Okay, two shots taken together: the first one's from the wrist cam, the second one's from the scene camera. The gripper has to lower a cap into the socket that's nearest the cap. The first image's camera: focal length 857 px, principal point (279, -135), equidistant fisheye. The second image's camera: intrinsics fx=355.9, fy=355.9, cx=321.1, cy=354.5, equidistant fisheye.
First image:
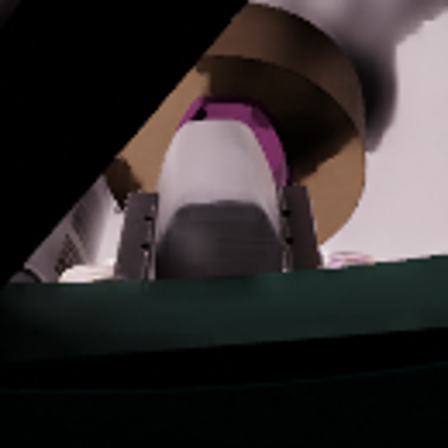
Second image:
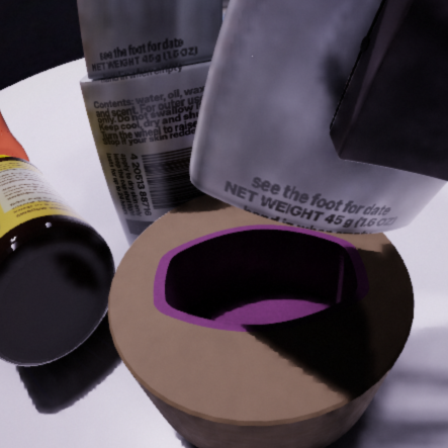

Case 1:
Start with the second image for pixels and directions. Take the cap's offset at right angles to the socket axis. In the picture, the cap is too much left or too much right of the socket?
Too much right
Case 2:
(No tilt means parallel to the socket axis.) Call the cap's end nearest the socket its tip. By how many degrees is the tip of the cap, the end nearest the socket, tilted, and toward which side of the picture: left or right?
14° to the left
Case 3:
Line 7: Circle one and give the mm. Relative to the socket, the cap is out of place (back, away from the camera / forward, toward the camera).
Back, away from the camera, 2 mm
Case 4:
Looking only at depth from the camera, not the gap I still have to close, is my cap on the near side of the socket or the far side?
It's on the far side.
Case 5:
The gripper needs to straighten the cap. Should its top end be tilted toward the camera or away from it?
away
